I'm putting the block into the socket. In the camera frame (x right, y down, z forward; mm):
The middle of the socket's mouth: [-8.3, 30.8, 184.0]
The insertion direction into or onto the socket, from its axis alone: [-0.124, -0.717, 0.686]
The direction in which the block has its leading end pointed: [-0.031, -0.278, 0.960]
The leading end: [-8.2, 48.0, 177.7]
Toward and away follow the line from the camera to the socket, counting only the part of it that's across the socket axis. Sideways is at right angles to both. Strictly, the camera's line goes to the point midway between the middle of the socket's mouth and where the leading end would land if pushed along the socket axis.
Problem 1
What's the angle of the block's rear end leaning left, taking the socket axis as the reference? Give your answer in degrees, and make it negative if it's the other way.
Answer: 4
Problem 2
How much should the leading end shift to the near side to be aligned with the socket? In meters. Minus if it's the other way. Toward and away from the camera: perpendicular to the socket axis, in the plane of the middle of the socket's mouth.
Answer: 0.0073
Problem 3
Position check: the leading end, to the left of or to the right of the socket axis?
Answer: left
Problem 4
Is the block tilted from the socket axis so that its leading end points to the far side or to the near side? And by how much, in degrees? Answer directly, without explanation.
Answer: 30° to the far side
